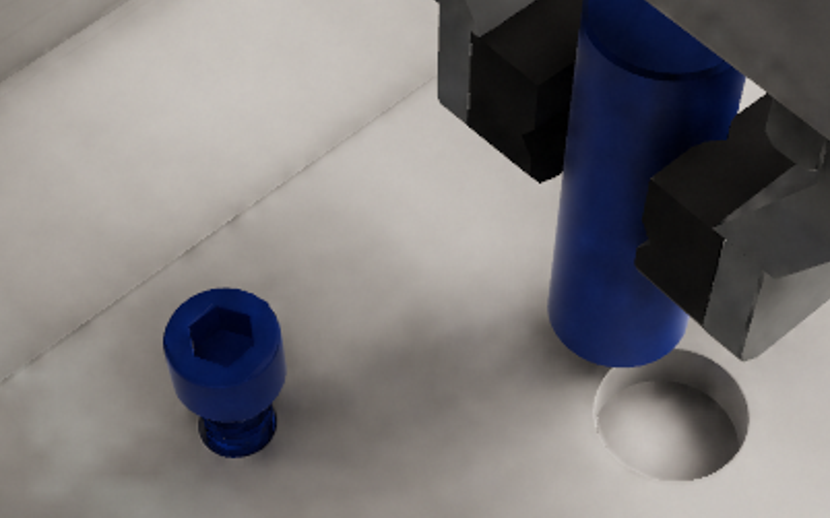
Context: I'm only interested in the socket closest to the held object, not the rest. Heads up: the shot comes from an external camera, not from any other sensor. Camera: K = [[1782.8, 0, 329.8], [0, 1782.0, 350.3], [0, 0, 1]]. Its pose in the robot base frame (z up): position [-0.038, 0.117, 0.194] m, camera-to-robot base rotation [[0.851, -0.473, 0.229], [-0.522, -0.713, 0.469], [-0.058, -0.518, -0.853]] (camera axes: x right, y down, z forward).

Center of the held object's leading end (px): (617, 311)
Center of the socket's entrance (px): (671, 412)
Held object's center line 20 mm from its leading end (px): (636, 204)
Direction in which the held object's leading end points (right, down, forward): [0.04, 0.54, 0.84]
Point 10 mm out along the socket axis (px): (680, 368)
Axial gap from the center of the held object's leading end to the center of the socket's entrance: 4.7 mm
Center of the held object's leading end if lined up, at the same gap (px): (675, 392)
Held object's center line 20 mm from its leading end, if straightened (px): (632, 209)
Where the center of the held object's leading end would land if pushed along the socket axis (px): (614, 332)

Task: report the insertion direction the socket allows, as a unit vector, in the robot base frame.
[0.00, 0.00, -1.00]

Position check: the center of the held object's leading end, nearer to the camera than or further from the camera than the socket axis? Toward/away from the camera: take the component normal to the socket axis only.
Further

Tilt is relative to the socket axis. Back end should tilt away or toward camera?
toward

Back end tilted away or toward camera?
away

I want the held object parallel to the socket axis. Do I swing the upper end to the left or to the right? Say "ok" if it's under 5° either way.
ok

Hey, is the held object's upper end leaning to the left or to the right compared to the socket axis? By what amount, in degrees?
1° right

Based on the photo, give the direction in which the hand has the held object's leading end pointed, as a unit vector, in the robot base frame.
[-0.03, -0.01, -1.00]

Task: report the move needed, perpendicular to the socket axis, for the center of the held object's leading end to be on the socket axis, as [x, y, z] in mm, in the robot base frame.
[-1.0, -12.2, 0.0]

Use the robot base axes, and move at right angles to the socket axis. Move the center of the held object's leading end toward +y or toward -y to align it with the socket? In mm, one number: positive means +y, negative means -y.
-12.2

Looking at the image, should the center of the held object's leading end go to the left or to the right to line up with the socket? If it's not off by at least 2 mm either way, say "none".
Right
